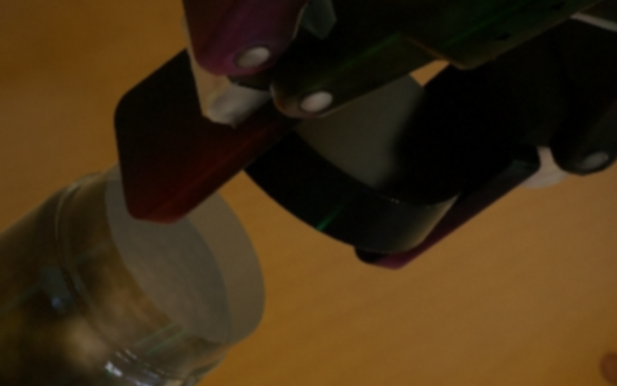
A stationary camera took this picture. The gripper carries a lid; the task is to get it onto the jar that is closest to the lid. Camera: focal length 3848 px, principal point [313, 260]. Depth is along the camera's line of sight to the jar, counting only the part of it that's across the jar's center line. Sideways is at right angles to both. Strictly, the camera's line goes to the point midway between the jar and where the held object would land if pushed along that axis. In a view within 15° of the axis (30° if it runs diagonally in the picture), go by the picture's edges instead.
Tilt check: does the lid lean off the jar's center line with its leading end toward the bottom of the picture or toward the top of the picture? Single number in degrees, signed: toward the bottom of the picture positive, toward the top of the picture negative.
14
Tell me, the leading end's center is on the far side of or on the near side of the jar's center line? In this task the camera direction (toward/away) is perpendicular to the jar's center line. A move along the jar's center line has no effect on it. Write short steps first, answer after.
Leading end at [317, 152], jar at [186, 246]
Gap along the axis ≈ 31.5 mm
Pushed straight on, it lands at [179, 247]
Its miss has a component of 6.3 px to the near side
Scale that way ≈ 3.39 px/mm
Offset = 6.3 / 3.39 = 1.9 mm
Final answer: Near side
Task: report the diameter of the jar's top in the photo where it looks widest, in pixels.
220
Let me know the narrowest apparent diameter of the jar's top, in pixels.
120
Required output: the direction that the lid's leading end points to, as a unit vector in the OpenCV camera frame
[-0.56, 0.67, 0.48]
